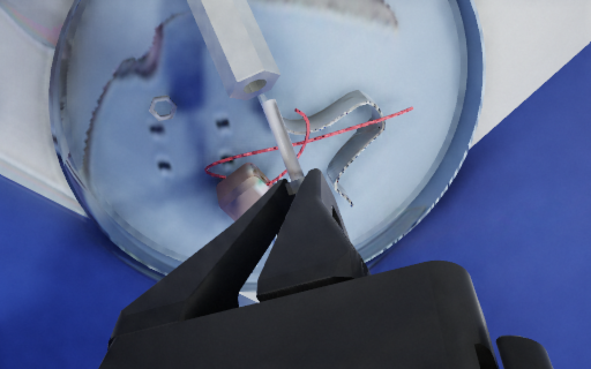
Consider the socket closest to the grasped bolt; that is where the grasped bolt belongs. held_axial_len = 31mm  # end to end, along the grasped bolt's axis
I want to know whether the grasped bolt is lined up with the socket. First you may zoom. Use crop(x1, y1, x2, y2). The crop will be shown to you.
crop(180, 80, 320, 220)
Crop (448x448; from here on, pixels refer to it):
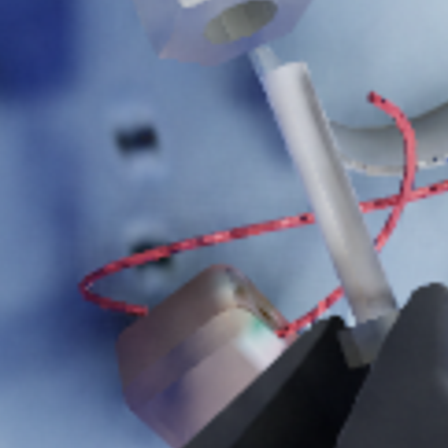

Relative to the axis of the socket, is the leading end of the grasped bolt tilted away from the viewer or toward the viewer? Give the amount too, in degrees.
13° toward

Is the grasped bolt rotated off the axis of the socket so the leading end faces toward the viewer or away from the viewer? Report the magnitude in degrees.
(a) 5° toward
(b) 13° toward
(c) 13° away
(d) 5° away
b
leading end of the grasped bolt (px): (282, 70)

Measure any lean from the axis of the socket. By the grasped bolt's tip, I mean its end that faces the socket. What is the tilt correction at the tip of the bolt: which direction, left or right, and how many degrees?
Left, 3°

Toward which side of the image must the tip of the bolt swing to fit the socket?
Left
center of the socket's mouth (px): (240, 21)
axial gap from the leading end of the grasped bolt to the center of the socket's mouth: 0.0067 m
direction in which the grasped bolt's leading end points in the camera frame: [-0.36, -0.93, -0.02]
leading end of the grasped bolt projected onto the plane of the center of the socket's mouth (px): (257, 14)
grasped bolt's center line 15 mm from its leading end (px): (335, 207)
